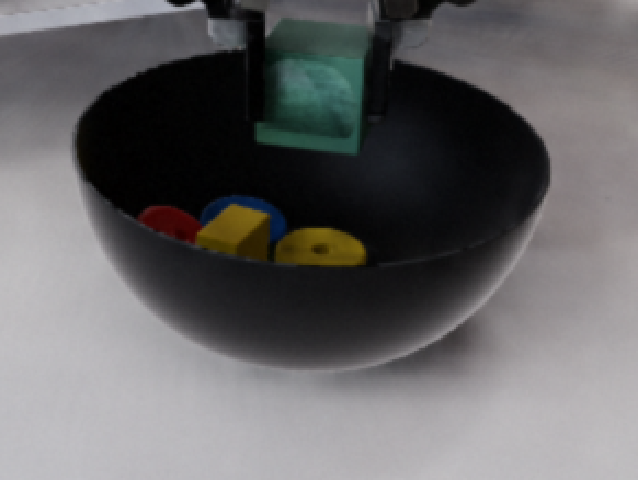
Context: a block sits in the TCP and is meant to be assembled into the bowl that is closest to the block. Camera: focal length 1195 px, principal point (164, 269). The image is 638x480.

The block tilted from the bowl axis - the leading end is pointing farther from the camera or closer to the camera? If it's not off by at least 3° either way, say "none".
none
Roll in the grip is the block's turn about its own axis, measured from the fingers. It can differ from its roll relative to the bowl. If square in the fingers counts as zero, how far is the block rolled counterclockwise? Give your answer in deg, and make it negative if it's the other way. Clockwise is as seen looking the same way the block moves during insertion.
-14.4
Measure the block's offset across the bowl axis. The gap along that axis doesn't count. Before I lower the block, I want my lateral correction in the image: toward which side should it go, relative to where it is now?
The left.
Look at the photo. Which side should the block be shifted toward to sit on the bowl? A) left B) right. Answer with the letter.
A
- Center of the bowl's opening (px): (307, 139)
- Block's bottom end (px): (316, 131)
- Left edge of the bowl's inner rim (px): (80, 123)
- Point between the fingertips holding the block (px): (313, 115)
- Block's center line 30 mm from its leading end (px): (320, 53)
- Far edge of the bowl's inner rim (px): (315, 49)
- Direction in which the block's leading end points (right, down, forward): [0.03, 0.84, 0.54]
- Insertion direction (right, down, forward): [-0.01, 0.84, 0.55]
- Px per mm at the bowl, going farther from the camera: 1.3
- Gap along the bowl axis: 3.8 mm
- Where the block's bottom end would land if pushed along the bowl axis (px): (315, 140)
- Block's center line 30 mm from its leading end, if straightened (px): (323, 53)
